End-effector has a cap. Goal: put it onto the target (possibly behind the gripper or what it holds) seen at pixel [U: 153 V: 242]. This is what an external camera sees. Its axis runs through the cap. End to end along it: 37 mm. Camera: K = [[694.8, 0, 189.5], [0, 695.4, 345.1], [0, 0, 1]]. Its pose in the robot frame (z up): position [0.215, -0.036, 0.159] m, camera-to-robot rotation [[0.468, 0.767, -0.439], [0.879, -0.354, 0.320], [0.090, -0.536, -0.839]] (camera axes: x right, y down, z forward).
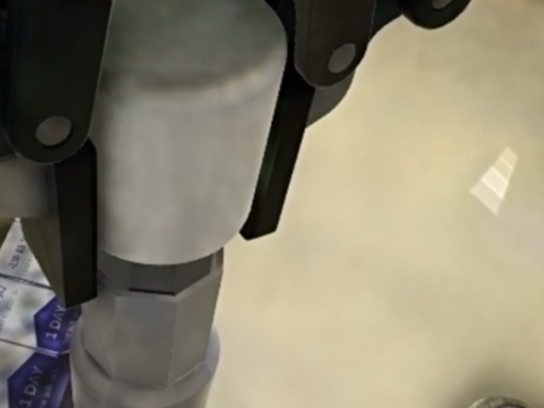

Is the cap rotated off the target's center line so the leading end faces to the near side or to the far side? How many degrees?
1° to the far side
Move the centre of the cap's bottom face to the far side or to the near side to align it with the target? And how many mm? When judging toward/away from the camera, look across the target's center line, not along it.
4 mm to the near side
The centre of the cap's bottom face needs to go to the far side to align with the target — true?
no
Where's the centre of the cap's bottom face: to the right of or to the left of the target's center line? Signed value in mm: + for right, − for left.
0
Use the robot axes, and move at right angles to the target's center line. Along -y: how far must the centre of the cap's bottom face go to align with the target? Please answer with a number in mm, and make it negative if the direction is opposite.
2
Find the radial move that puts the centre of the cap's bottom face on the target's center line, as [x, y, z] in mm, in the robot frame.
[3.7, -2.4, 0.0]
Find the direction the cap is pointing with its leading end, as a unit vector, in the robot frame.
[-0.01, 0.01, -1.00]
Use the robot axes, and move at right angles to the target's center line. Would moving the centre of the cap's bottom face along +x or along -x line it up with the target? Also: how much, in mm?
4 mm +x
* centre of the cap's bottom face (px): [157, 198]
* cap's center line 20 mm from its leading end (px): [163, 114]
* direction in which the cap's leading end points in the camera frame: [-0.09, 0.52, 0.85]
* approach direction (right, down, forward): [-0.09, 0.54, 0.84]
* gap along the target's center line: 8 mm
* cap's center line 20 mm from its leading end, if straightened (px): [163, 113]
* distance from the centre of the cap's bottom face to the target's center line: 4 mm
